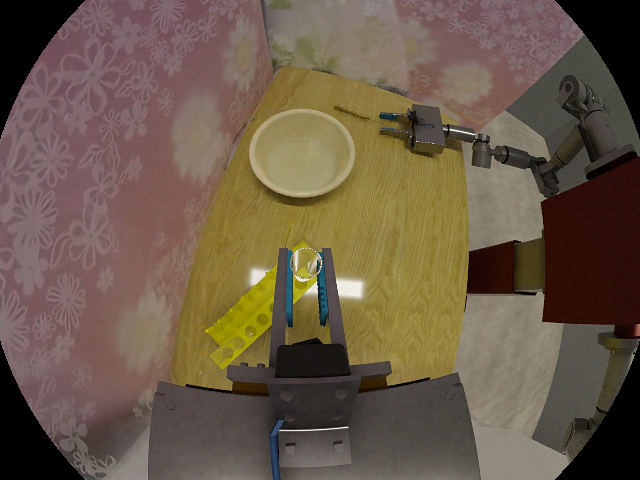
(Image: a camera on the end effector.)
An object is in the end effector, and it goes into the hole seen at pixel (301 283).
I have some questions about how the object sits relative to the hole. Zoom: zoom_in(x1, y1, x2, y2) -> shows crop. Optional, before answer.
zoom_in(240, 230, 340, 330)
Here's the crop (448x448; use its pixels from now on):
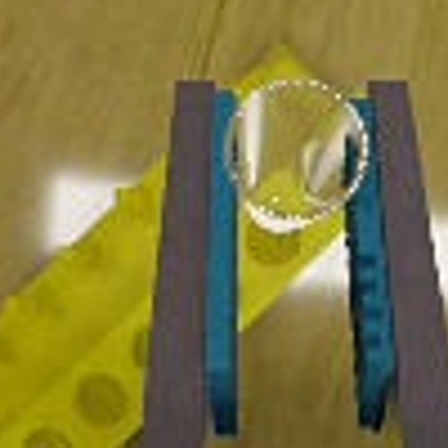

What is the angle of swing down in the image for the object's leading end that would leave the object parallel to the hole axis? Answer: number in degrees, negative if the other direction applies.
0

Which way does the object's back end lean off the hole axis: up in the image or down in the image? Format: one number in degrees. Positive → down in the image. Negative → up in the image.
0

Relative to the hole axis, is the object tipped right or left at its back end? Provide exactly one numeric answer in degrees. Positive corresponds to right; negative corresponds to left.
0

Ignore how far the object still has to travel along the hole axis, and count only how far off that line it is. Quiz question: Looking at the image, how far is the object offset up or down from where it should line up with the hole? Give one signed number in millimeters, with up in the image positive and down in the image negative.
+11.3 mm

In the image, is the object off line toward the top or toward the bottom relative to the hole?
Toward the top

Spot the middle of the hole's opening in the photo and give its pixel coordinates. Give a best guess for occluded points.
[273, 238]

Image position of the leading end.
[279, 200]

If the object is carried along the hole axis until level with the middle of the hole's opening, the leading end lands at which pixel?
[275, 209]
